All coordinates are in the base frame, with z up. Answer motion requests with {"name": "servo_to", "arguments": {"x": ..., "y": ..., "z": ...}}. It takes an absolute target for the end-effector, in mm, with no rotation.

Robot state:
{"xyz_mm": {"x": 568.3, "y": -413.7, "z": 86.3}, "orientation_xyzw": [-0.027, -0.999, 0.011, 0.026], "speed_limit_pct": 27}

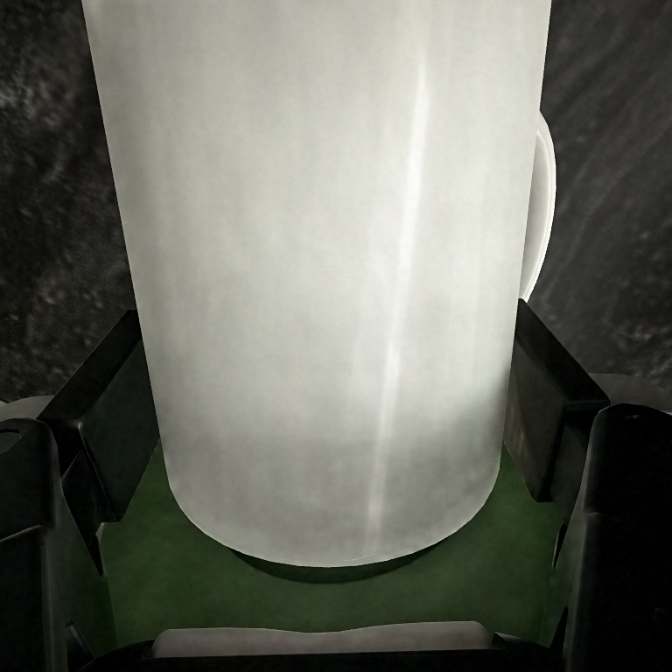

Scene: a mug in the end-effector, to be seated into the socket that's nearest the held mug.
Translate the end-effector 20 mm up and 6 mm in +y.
{"name": "servo_to", "arguments": {"x": 568.3, "y": -407.7, "z": 106.3}}
